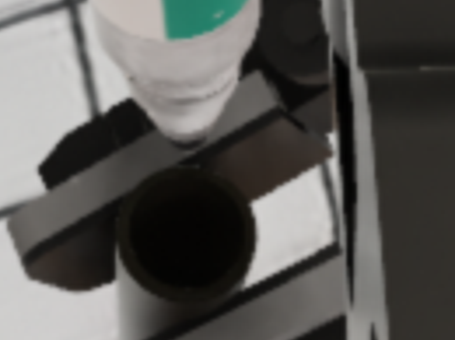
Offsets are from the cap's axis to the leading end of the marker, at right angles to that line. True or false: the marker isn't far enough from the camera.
False
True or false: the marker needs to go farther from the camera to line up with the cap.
False
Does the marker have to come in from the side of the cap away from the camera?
Yes
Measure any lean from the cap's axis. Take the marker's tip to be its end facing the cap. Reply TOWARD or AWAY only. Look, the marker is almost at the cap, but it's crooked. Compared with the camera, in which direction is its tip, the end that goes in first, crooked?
TOWARD
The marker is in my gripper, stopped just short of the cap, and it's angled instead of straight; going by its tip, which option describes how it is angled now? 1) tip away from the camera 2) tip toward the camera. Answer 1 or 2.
2
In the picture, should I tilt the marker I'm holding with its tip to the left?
Yes
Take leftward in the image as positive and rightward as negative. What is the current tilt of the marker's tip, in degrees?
-6°
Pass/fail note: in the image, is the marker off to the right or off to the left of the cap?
Off to the left
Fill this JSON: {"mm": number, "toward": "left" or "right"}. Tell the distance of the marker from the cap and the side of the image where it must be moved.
{"mm": 1.1, "toward": "right"}
